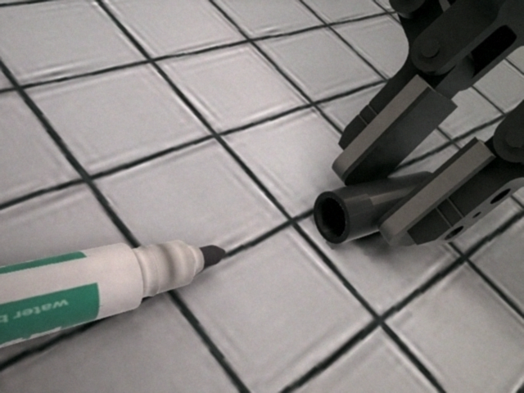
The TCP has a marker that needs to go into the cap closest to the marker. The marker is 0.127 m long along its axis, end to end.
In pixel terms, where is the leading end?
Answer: [224, 252]
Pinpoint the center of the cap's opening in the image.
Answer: [330, 217]
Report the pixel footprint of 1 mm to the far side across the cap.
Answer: 2.3
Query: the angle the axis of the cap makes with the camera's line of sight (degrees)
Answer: 49.5
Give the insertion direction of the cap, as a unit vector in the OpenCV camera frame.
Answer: [0.80, -0.18, 0.57]
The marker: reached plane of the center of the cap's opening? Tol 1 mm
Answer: No
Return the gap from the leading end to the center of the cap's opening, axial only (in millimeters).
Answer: 39.6
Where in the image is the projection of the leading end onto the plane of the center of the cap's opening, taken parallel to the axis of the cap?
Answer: [341, 219]
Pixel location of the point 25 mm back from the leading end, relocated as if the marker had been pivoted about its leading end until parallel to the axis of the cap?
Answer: [130, 278]
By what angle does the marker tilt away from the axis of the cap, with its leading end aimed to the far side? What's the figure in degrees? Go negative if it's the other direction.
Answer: 2.7
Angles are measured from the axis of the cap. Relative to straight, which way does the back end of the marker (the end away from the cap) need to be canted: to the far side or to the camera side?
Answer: Far side
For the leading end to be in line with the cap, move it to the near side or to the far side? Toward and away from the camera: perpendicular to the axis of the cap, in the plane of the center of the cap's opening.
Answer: Far side
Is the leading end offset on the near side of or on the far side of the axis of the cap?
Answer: Near side
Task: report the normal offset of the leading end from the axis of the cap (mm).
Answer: 4.3
